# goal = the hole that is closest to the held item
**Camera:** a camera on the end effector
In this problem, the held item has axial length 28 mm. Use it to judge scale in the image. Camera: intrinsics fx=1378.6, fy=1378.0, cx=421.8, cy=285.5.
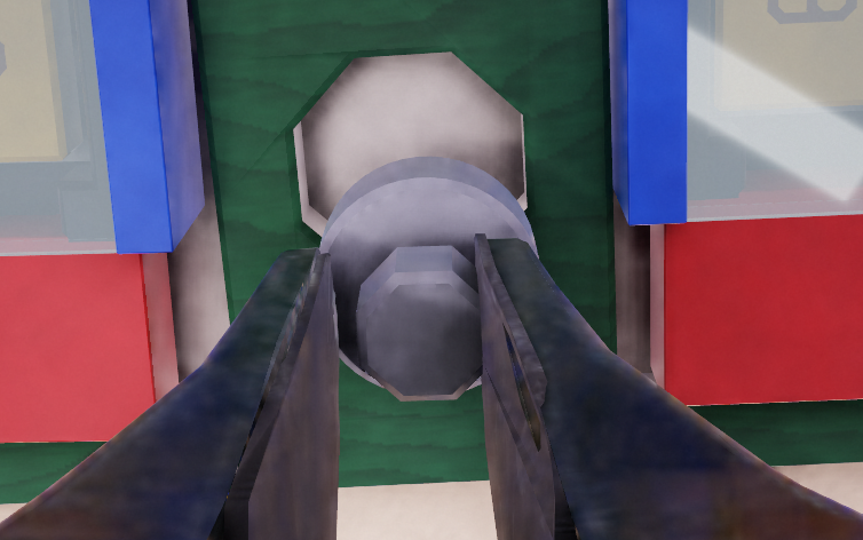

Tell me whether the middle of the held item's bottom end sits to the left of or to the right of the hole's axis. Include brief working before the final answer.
Leading end at (428, 259), hole at (410, 170)
Gap along the axis ≈ 11.4 mm
Pushed straight in, it lands at (430, 233)
Its miss has a component of 20.1 px to the right
Scale that way ≈ 7.84 px/mm
Offset = 20.1 / 7.84 = 2.6 mm
Answer: right
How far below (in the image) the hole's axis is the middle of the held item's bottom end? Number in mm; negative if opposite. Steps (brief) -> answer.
Leading end at (428, 259), hole at (410, 170)
Gap along the axis ≈ 11.4 mm
Pushed straight in, it lands at (430, 233)
Its miss has a component of 62.6 px toward the bottom of the picture
Scale that way ≈ 7.59 px/mm
Offset = 62.6 / 7.59 = 8.2 mm
Answer: 8.2
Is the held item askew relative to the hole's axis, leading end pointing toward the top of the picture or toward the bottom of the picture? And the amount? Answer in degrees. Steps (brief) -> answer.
Leading end at (428, 259)
20 mm back along its center line: (426, 314)
If it were straight, that would be at (423, 315)
The difference has a component of 1.0 px toward the top of the picture
At about 8.82 px/mm, that's 1.0 / 8.82 = 0.1 mm
Its tail end leans asin(0.1 / 20) = 0° that way
Answer: 0 degrees
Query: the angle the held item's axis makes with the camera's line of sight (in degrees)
17
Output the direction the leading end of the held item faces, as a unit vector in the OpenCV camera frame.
[0.01, -0.31, 0.95]
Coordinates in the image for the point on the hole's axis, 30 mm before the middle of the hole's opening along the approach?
(399, 237)
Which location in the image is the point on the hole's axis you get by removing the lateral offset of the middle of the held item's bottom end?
(406, 193)
